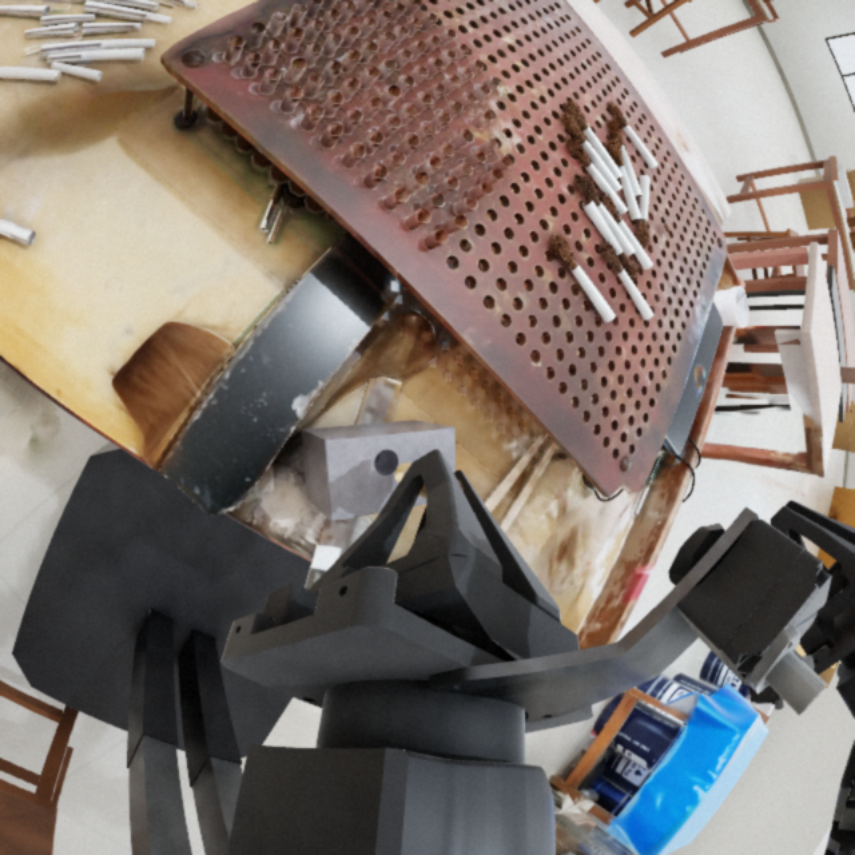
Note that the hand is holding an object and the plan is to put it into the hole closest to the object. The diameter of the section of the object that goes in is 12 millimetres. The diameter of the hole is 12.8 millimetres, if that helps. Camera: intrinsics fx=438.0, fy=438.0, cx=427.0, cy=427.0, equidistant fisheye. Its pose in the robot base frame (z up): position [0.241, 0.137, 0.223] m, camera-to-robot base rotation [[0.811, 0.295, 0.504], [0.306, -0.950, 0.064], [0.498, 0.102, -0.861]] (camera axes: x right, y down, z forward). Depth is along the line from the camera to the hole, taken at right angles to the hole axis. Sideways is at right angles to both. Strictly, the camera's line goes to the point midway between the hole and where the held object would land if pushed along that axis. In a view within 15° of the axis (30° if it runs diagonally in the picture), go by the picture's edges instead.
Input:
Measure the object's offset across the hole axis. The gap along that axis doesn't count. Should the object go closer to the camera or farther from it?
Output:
Closer

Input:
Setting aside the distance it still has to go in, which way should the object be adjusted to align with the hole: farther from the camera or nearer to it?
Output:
Nearer

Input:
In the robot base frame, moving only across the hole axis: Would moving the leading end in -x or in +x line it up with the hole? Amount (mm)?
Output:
-x, 4.0 mm

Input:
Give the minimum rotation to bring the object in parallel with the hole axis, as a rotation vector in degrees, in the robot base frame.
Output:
[-1, 0, 0]

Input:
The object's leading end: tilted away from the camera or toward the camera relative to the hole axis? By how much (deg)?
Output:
Can't tell exactly from this view: somewhere between 20.0° toward and 9.0° away. A closer look or another angle would help.

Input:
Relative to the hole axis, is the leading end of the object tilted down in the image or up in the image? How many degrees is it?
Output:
Can't tell exactly from this view: probably between 14.0° up and 14.0° down. A closer look or another angle would help.

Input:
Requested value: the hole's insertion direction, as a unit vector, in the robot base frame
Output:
[0.00, 0.00, -1.00]

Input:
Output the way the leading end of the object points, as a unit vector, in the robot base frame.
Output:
[-0.01, 0.01, -1.00]
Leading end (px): [405, 474]
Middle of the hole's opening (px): [386, 462]
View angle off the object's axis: 30.1°
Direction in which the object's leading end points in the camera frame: [-0.50, -0.12, 0.86]
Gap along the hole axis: 13.7 mm
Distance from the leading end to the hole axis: 4.5 mm
